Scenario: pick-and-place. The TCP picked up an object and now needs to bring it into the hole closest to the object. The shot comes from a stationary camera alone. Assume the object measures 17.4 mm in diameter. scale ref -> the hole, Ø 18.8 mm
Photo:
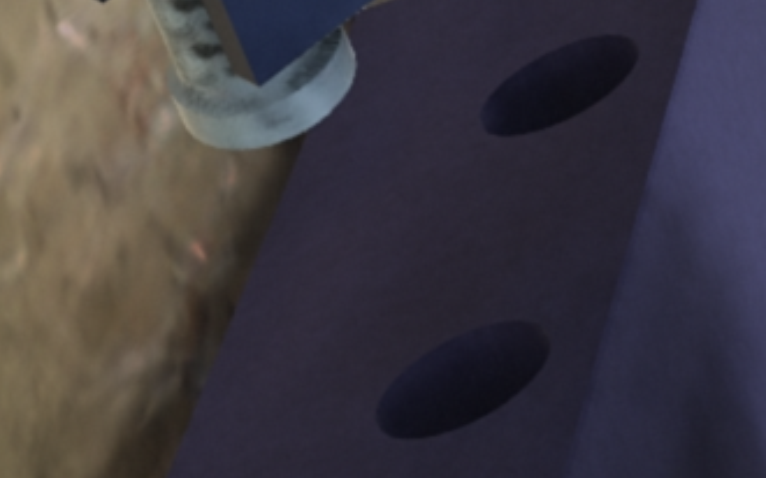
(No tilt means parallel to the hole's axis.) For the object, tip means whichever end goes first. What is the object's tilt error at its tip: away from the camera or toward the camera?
The tip is off by 14° away from the camera.

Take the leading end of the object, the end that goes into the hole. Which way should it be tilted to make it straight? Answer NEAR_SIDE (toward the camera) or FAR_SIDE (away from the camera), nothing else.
NEAR_SIDE

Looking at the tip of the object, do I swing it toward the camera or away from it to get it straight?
Toward

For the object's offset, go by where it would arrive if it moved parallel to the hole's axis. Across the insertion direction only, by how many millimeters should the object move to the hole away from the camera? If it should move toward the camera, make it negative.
-7.1 mm

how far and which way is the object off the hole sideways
2.9 mm left

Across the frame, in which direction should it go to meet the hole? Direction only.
right

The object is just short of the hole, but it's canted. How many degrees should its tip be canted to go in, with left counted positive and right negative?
-4°

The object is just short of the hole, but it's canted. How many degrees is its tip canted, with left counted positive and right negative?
+4°

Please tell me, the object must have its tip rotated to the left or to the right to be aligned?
To the right.
